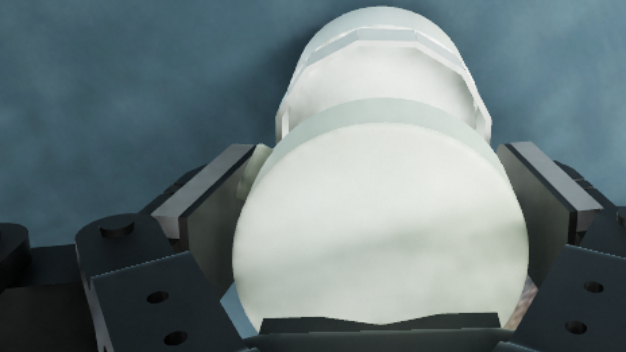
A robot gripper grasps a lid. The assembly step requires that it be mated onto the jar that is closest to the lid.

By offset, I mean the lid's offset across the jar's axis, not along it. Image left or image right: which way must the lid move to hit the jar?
Image right
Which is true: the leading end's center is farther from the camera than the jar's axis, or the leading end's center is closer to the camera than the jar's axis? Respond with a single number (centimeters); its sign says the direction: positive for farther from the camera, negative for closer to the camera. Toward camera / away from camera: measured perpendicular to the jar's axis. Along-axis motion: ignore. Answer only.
0.66
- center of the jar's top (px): (384, 145)
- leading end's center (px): (383, 222)
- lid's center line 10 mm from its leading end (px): (383, 247)
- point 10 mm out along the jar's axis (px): (385, 161)
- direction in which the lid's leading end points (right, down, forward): [-0.07, -0.25, 0.96]
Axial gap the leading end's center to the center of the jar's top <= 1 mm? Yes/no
no
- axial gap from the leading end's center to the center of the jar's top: 2.52 cm
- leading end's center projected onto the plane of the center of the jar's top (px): (381, 171)
